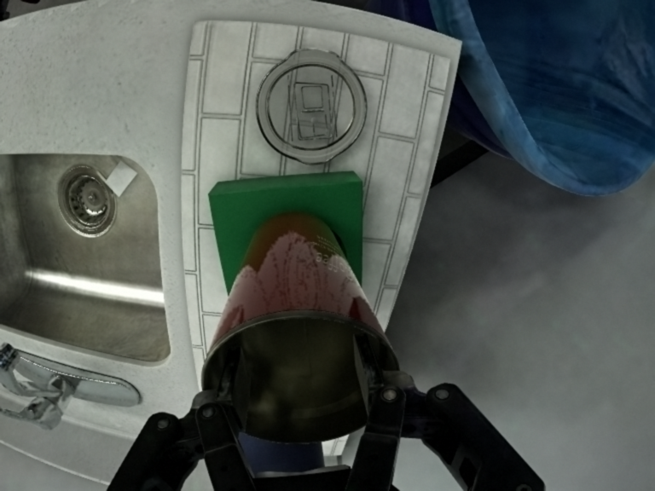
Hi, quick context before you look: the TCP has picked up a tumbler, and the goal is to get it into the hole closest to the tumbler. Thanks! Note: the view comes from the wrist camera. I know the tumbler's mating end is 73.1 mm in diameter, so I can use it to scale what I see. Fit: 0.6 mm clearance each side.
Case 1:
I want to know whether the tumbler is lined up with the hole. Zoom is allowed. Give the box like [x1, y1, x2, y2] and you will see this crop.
[110, 130, 440, 460]
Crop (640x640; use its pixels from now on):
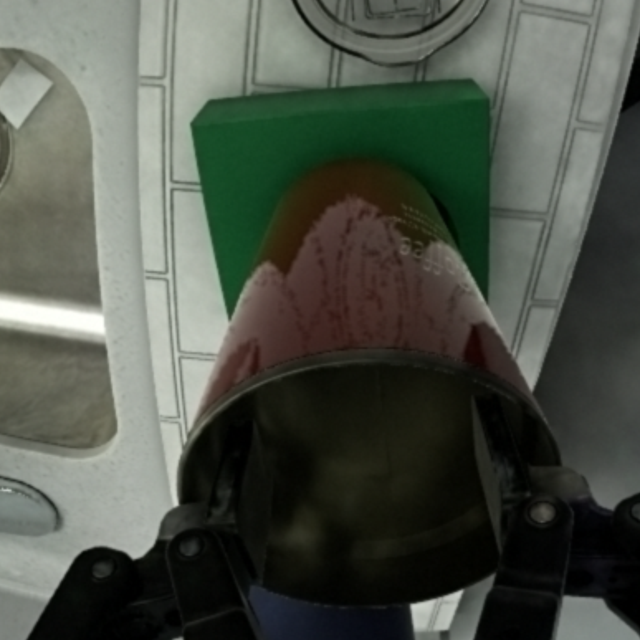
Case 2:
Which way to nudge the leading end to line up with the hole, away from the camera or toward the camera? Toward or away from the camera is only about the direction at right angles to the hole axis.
Away
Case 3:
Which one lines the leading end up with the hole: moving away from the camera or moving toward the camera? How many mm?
Away, 12 mm
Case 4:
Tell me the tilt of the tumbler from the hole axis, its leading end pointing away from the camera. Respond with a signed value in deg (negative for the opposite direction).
1
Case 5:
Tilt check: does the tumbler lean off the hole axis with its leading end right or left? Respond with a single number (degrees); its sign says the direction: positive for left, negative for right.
0
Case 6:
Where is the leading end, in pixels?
[356, 236]
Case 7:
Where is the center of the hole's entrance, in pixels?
[372, 256]
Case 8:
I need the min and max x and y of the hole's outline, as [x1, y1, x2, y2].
[285, 174, 459, 327]
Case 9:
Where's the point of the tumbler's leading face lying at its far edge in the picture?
[362, 307]
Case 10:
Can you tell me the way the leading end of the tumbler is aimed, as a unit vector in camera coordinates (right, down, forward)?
[-0.11, -0.41, 0.90]
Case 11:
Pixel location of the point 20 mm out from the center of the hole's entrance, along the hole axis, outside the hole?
[375, 280]
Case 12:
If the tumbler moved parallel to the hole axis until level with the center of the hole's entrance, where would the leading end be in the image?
[355, 232]
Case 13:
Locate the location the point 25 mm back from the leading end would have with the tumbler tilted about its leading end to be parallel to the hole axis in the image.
[357, 265]
